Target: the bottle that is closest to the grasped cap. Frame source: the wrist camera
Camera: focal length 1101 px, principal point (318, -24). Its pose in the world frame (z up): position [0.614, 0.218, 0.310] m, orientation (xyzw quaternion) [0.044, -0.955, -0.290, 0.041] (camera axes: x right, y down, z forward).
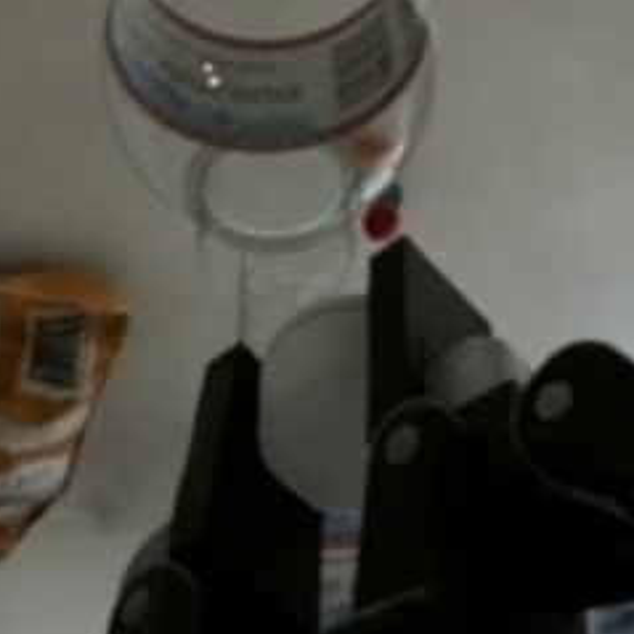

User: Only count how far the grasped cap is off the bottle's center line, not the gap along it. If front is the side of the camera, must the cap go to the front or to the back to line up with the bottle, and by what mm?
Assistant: To the front, 12.4 mm.
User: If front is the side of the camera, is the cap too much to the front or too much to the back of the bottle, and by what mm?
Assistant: Too much to the back, 12.4 mm.
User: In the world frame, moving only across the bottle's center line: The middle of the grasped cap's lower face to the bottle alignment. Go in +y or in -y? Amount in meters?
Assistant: 0.0106 m -y
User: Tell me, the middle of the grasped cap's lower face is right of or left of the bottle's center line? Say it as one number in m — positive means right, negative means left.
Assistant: 0.0110
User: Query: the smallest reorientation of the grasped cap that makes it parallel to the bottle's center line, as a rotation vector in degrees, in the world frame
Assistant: [-11, -5, 0]
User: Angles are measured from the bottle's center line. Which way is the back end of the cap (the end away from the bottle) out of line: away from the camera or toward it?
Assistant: Toward it
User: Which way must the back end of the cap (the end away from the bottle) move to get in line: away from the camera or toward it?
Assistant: Away from the camera
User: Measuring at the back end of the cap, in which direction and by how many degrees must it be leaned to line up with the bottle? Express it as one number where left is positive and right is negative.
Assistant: -3°
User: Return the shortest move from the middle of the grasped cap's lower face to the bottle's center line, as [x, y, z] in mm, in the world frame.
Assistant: [12.7, -10.6, 0.0]
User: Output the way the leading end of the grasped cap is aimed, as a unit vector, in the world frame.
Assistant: [-0.08, 0.18, -0.98]
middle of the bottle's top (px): (274, 193)
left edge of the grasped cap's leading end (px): (261, 372)
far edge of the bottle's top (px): (279, 255)
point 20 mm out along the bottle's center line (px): (276, 290)
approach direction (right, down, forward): [-0.05, -0.56, 0.83]
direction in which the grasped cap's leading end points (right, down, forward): [0.01, -0.39, 0.92]
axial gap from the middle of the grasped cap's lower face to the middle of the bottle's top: 0.0256 m
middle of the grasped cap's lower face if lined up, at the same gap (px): (277, 321)
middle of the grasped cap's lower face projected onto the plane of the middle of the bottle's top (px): (343, 241)
